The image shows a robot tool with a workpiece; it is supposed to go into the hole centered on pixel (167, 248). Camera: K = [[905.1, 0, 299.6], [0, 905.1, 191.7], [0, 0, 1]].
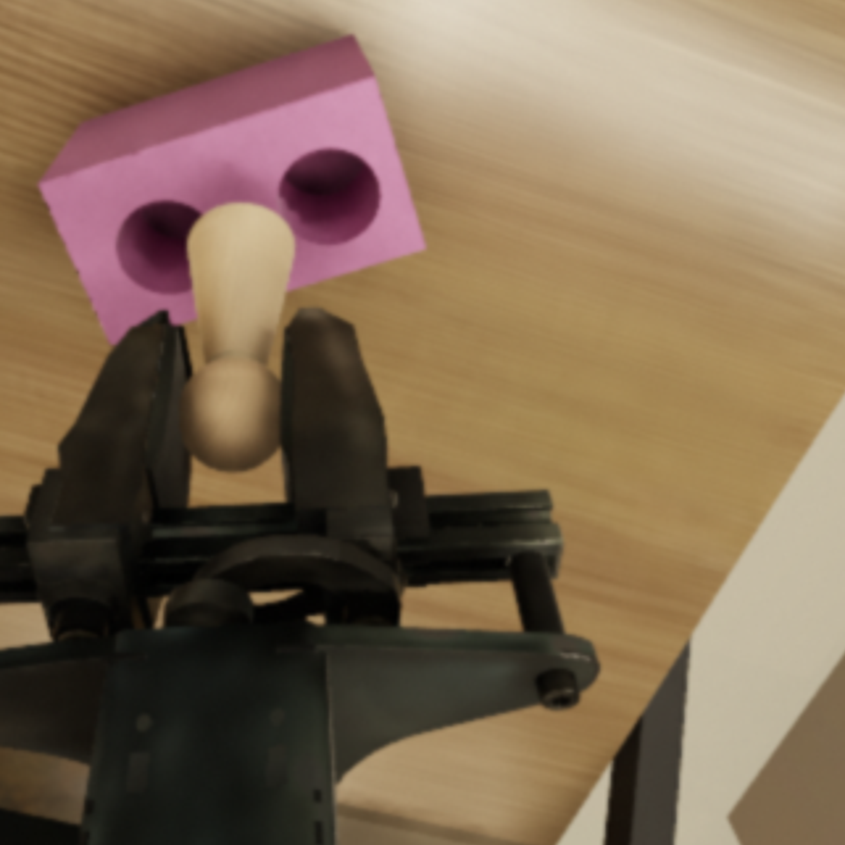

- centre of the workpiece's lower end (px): (241, 246)
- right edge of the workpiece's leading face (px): (294, 253)
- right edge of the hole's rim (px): (218, 256)
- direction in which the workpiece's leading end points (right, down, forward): [-0.03, -0.56, 0.83]
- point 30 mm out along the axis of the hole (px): (153, 304)
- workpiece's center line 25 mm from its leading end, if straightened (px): (238, 295)
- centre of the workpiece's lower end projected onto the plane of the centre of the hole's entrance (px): (243, 218)
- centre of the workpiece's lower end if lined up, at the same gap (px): (159, 277)
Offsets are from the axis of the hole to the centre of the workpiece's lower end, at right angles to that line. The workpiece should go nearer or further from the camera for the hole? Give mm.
Further, 11.0 mm.
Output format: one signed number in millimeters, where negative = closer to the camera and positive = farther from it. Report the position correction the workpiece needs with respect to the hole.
11.0
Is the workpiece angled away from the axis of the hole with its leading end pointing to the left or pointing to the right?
left
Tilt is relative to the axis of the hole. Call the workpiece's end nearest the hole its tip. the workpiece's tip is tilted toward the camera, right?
yes
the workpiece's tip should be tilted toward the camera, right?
no
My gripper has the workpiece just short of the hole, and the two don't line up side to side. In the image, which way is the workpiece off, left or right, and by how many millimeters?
Right, 17.1 mm
